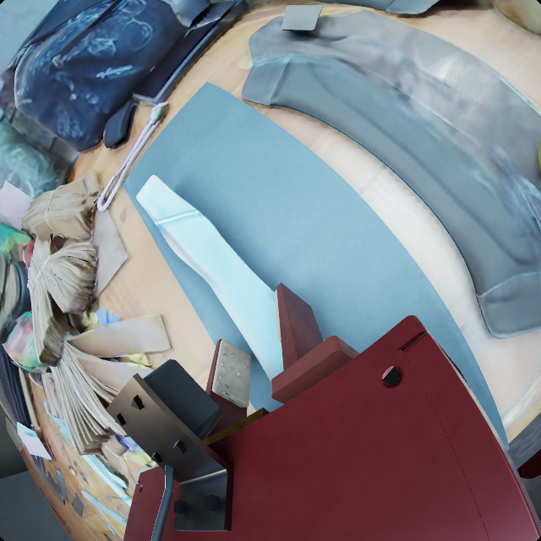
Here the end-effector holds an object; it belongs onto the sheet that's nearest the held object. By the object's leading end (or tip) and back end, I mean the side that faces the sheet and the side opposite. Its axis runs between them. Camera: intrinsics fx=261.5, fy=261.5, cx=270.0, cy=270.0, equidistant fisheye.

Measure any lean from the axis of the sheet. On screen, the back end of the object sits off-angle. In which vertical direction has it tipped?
Down

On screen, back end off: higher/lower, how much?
Lower, 8°

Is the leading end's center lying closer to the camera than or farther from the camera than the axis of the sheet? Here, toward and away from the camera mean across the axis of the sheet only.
Farther

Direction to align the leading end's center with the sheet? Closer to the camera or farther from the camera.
Closer

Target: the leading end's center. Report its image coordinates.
(249, 305)

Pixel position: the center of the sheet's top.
(276, 284)

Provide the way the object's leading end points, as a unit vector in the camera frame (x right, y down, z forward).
[0.39, -0.07, 0.92]

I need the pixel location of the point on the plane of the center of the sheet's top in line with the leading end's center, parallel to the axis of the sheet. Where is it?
(259, 304)
